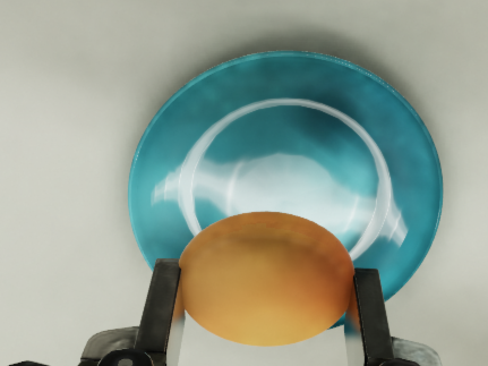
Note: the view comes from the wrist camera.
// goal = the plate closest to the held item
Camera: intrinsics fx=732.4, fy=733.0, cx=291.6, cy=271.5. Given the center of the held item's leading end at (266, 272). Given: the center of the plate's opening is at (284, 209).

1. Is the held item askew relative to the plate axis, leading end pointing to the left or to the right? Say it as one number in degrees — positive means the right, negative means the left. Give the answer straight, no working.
0

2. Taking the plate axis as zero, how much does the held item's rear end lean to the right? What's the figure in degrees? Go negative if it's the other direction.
0

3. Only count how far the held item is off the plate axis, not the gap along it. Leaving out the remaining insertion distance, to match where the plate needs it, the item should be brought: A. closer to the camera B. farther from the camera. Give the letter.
B

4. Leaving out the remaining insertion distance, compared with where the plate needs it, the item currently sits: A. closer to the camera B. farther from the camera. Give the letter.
A

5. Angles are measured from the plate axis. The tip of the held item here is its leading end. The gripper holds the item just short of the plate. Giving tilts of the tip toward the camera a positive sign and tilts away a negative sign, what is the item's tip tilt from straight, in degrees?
+13°

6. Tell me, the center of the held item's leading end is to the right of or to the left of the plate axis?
left
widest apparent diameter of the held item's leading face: 170 px
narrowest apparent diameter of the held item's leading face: 119 px
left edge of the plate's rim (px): (130, 207)
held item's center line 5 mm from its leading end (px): (265, 285)
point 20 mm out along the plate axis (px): (284, 241)
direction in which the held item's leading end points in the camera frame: [0.00, -0.71, 0.71]
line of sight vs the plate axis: 28°
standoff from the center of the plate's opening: 38.3 mm
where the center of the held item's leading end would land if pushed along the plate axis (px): (268, 206)
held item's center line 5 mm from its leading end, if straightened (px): (265, 282)
